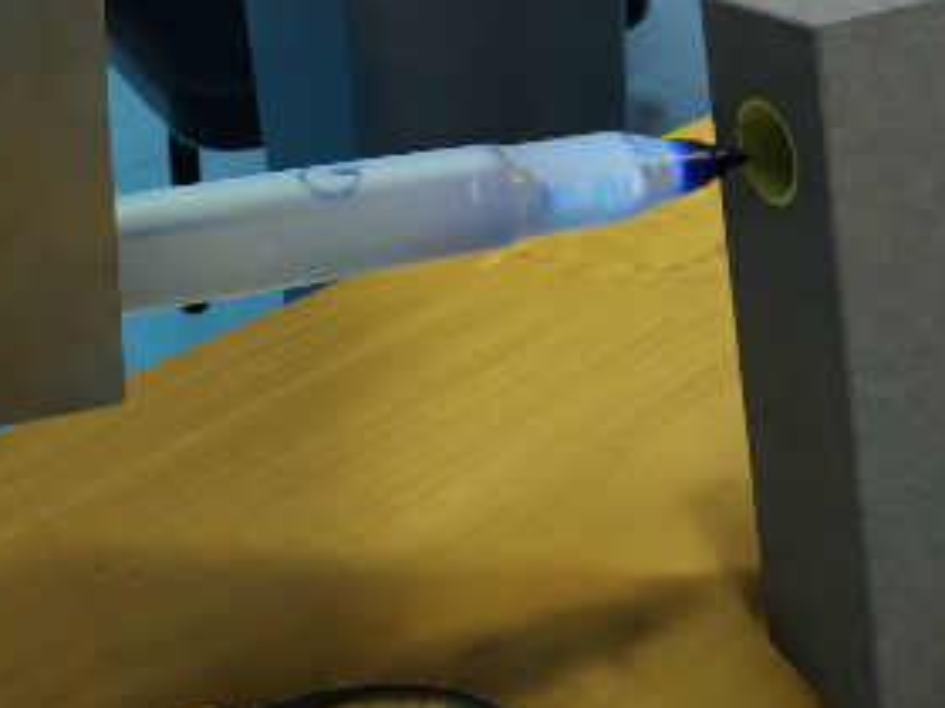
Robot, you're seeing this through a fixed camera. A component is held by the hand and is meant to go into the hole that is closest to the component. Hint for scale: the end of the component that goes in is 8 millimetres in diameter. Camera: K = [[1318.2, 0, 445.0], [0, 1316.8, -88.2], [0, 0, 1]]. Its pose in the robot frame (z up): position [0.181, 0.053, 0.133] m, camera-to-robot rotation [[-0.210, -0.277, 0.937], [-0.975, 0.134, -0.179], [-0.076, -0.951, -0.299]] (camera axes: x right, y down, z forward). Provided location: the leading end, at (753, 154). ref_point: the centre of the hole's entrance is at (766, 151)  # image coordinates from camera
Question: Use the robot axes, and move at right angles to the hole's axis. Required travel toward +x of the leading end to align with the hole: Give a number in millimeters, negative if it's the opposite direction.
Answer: 0.1
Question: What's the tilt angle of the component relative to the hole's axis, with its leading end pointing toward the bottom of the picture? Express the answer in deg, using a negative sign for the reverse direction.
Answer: 4.9
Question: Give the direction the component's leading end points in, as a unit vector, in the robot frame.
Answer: [0.12, -0.99, -0.09]
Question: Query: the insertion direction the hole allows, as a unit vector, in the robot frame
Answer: [0.14, -0.99, 0.00]
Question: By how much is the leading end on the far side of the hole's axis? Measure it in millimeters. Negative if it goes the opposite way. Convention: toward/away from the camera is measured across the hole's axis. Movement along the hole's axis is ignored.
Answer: -0.1
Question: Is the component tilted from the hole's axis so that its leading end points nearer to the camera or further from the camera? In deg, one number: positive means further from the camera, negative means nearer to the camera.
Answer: 1.7
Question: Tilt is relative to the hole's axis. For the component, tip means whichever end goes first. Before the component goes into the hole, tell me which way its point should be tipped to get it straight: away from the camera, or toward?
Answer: Toward
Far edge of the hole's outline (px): (744, 157)
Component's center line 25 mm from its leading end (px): (532, 190)
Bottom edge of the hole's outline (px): (781, 199)
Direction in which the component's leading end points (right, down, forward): [0.95, -0.08, 0.31]
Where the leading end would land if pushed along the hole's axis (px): (766, 151)
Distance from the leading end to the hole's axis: 0.1 mm
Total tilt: 5.2°
